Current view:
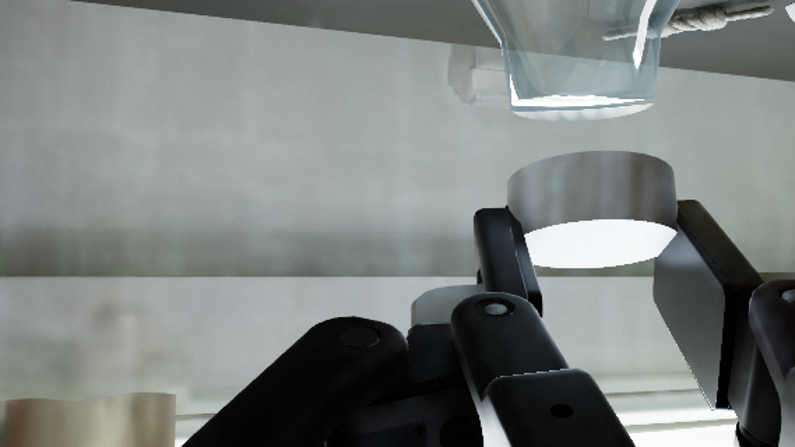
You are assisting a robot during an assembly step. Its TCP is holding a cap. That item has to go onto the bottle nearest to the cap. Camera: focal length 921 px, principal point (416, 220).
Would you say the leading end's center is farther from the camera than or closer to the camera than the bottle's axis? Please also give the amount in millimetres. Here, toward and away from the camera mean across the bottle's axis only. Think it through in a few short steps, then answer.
Leading end at (588, 182), bottle at (582, 105)
Gap along the axis ≈ 12.8 mm
Pushed straight on, it lands at (586, 112)
Its miss has a component of 6.8 px farther from the camera
Scale that way ≈ 1.29 px/mm
Offset = 6.8 / 1.29 = 5.3 mm
=> Farther, 5.3 mm

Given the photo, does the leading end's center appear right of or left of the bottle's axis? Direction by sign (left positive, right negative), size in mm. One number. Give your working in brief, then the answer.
Leading end at (588, 182), bottle at (582, 105)
Gap along the axis ≈ 12.8 mm
Pushed straight on, it lands at (586, 112)
Its miss has a component of 3.6 px right
Scale that way ≈ 5.7 px/mm
Offset = 3.6 / 5.7 = 0.6 mm
=> -0.6

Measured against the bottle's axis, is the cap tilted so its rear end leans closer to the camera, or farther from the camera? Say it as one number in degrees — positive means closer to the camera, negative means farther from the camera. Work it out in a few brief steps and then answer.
If it were straight, the cap would be seen about 81° from end-on
It's seen about 70° from end-on
Its rear end leans 81 - 70 = 11° closer to the camera, so its leading end points farther from the camera
=> 11

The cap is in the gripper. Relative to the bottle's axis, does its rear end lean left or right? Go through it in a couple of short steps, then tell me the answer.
Leading end at (588, 182)
10 mm back along its center line: (592, 235)
If it were straight, that would be at (591, 237)
The difference has a component of 1.9 px right
At about 5.75 px/mm, that's 1.9 / 5.75 = 0.3 mm
Its rear end leans asin(0.3 / 10) = 2° that way, so its leading end points left
=> Right
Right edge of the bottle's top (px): (656, 101)
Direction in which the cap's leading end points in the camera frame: [-0.01, -0.95, 0.31]
